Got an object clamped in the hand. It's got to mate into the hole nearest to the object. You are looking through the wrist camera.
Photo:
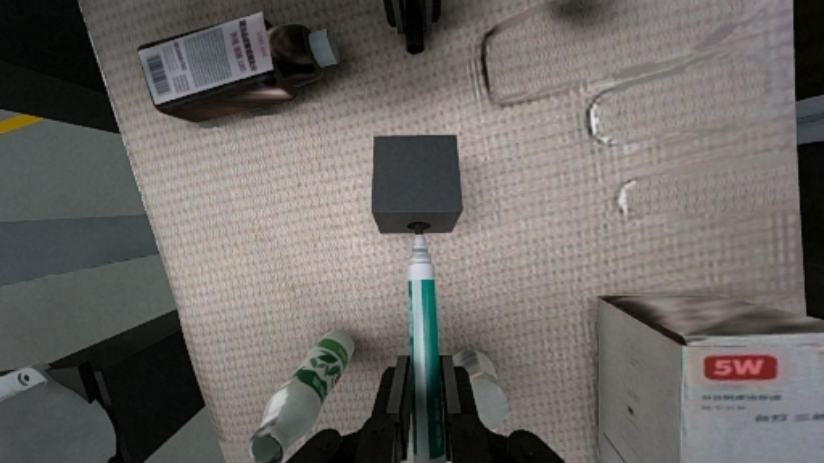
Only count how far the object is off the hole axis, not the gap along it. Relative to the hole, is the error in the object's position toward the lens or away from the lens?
Toward the lens
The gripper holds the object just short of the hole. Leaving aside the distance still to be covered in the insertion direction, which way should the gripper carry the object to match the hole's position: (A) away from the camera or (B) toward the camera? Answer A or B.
A
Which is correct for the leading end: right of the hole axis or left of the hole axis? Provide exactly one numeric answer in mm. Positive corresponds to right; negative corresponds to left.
0.0
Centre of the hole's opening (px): [418, 226]
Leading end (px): [418, 223]
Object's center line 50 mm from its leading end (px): [422, 306]
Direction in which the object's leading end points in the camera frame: [-0.04, -0.96, 0.29]
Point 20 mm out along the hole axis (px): [419, 255]
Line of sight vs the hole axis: 71 deg
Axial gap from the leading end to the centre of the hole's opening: 1.8 mm
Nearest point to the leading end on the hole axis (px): [418, 228]
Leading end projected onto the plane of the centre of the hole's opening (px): [418, 220]
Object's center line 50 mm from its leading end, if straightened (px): [421, 306]
